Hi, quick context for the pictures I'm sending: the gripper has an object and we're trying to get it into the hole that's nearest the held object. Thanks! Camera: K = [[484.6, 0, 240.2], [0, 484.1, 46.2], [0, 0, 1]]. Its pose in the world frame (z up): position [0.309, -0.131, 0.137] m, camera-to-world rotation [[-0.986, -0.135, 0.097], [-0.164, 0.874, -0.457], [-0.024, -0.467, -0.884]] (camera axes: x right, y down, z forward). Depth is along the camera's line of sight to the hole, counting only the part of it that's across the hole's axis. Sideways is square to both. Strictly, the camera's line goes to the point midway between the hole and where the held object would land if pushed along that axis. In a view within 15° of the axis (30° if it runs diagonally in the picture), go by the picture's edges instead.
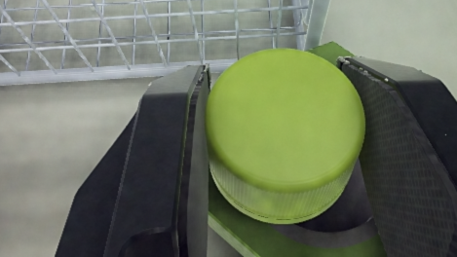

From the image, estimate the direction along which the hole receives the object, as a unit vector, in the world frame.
[0.00, 0.00, -1.00]
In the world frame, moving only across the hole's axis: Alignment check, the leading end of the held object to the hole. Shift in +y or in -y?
-y
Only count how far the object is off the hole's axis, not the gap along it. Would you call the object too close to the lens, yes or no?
Yes
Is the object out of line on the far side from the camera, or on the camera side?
On the camera side, 4.1 mm.
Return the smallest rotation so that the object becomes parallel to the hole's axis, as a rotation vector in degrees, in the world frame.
[-8, -1, 0]
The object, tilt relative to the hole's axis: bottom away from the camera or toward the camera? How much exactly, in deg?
toward, 8 degrees
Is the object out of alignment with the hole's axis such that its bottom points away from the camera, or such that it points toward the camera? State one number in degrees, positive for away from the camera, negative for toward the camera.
-8
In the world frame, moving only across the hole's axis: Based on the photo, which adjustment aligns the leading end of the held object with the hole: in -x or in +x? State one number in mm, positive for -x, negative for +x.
9.5
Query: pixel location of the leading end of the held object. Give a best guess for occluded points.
x=279, y=152
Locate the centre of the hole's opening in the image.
x=323, y=155
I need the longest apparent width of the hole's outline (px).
151 px
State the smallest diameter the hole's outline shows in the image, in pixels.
139 px
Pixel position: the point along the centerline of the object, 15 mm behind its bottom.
x=283, y=118
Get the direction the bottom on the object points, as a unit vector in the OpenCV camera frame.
[0.01, 0.58, 0.81]
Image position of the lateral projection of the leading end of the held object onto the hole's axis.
x=326, y=148
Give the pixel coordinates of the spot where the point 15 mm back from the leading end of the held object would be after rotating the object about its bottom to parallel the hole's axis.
x=283, y=129
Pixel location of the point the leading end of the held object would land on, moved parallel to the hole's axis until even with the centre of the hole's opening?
x=278, y=158
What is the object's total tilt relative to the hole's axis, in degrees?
8 degrees
